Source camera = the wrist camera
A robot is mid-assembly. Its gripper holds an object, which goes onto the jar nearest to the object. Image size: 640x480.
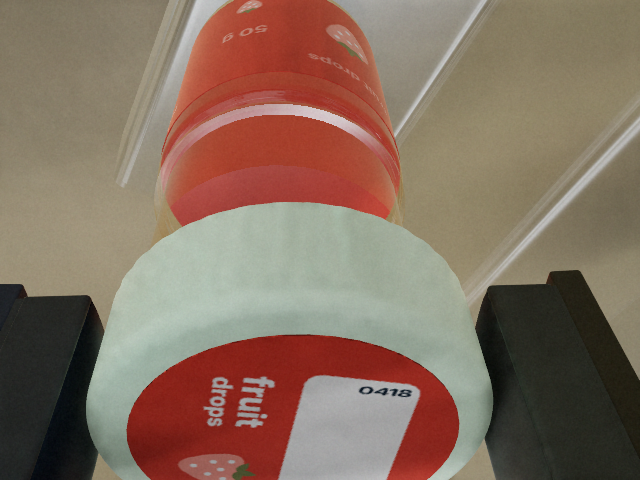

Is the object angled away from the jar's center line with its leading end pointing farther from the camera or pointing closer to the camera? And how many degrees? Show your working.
If it were straight, the object would be seen about 50° from end-on
It's seen about 50° from end-on
Its rear end leans 50 - 50 = 0°
Final answer: 0°
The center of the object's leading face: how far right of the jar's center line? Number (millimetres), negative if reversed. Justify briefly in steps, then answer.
Leading end at (292, 340), jar at (280, 273)
Gap along the axis ≈ 18.1 mm
Pushed straight on, it lands at (292, 263)
Its miss has a component of 12.1 px right
Scale that way ≈ 5.49 px/mm
Offset = 12.1 / 5.49 = 2.2 mm
Final answer: 2.2
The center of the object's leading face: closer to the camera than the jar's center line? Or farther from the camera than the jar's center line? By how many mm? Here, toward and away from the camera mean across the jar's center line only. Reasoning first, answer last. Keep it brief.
Leading end at (292, 340), jar at (280, 273)
Gap along the axis ≈ 18.1 mm
Pushed straight on, it lands at (292, 263)
Its miss has a component of 11.0 px closer to the camera
Scale that way ≈ 4.0 px/mm
Offset = 11.0 / 4.0 = 2.8 mm
Final answer: 2.8 mm closer
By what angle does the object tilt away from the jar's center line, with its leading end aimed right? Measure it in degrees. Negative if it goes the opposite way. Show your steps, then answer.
Leading end at (292, 340)
10 mm back along its center line: (292, 393)
If it were straight, that would be at (291, 394)
The difference has a component of 0.9 px right
At about 6.89 px/mm, that's 0.9 / 6.89 = 0.1 mm
Its rear end leans asin(0.1 / 10) = 1° that way, so its leading end points left
Final answer: -1
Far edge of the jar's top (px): (279, 356)
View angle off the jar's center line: 44°
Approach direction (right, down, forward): [-0.03, -0.65, 0.76]
